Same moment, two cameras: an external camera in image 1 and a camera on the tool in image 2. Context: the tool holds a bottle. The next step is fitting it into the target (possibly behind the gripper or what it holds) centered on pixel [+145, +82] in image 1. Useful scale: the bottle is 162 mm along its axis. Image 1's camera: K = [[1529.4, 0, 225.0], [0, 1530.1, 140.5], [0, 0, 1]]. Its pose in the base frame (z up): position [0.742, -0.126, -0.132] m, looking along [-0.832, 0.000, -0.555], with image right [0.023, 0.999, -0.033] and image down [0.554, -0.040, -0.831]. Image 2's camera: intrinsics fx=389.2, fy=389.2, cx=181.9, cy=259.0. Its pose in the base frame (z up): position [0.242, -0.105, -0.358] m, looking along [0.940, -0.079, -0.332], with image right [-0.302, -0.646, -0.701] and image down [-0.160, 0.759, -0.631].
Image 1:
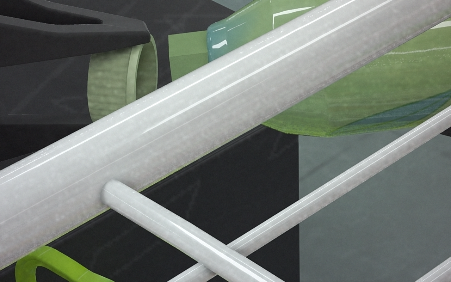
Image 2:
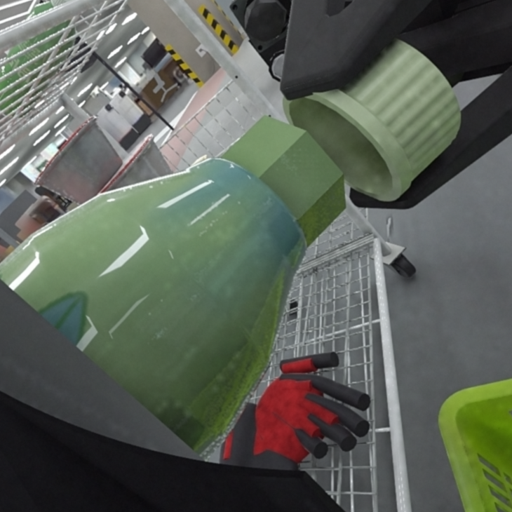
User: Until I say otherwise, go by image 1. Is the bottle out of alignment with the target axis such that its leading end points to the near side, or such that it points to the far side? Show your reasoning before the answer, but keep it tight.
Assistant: If it were straight, the bottle would be seen about 78° from end-on
It's seen about 85° from end-on
Its rear end leans 85 - 78 = 7° to the far side, so its leading end points to the near side
So: Near side
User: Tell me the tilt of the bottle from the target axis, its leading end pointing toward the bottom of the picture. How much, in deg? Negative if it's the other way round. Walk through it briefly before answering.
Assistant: Leading end at [174, 73]
50 mm back along its center line: [327, 56]
If it were straight, that would be at [326, 86]
The difference has a component of 29.9 px toward the top of the picture
At about 3.11 px/mm, that's 29.9 / 3.11 = 9.6 mm
Its rear end leans asin(9.6 / 50) = 11° that way, so its leading end points toward the bottom of the picture
So: 11
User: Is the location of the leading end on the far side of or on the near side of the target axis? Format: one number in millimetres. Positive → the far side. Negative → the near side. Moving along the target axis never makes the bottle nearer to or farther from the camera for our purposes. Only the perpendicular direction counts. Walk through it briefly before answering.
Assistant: Image 1: leading end at [174, 73], target at [145, 82]
Image 2: leading end at [295, 167], target at [337, 147]
Let g be the gap along the axis, d the offset away from image 1's camera, and s the offset downward in image 1
s ≈ -3.6 mm
In image 1 it looks 8.9 mm out along the axis: 0.97 g + 0.22 d = 8.9
In image 2 it looks -3.4 mm across the axis (right is positive): 0.83 d + 0.55 s = -3.4
Solving: g = 9.6 mm, d = -1.7 mm
So: -1.7
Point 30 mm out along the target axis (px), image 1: [235, 90]
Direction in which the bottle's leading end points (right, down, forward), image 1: [-0.99, 0.11, 0.05]
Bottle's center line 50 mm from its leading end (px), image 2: [125, 337]
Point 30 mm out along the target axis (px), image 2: [238, 248]
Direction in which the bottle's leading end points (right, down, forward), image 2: [0.71, -0.70, 0.11]
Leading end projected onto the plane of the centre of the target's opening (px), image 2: [328, 133]
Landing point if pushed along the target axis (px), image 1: [145, 71]
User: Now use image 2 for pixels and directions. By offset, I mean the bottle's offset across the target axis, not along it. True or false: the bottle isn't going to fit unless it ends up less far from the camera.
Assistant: False
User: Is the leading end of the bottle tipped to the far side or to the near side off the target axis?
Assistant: Far side
